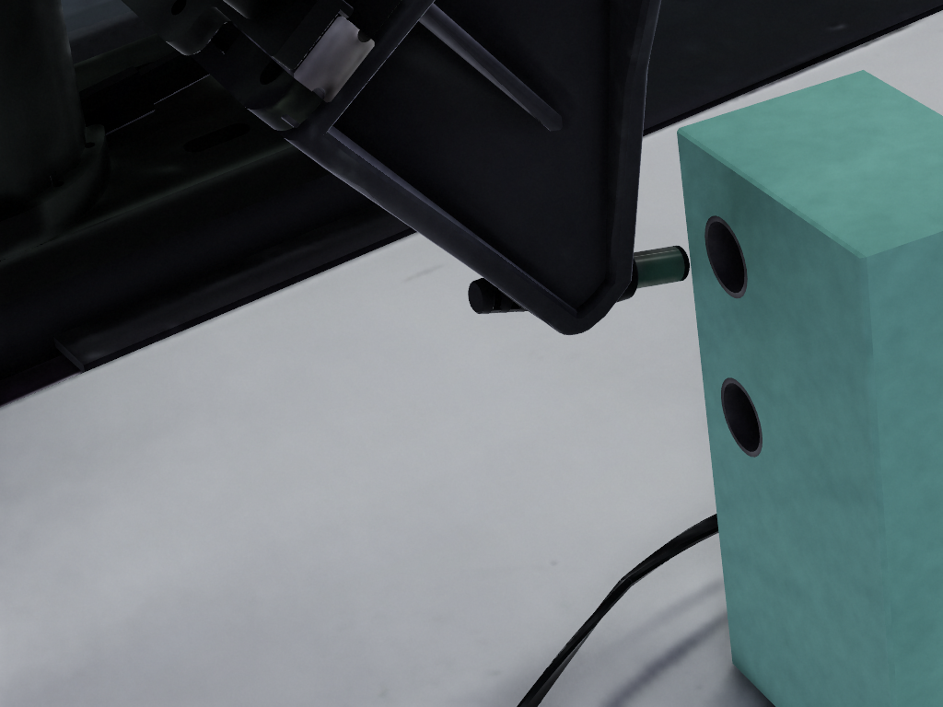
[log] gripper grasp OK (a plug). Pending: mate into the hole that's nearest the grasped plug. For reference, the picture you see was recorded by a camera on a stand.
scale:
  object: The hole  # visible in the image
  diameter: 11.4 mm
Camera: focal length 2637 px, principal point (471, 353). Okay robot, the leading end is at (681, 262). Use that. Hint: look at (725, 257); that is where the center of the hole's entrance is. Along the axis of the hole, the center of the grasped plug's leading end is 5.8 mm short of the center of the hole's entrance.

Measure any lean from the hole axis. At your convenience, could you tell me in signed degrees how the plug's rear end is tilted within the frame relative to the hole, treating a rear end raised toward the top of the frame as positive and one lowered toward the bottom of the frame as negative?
+7°

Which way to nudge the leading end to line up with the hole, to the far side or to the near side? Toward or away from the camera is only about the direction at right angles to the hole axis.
near side

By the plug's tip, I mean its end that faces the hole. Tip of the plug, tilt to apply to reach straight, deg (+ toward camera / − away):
10°
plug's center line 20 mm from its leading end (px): (568, 281)
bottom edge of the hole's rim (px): (737, 292)
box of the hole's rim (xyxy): [707, 221, 744, 292]
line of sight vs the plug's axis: 58°
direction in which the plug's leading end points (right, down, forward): [0.87, -0.16, 0.46]
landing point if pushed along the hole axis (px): (714, 251)
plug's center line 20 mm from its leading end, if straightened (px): (563, 301)
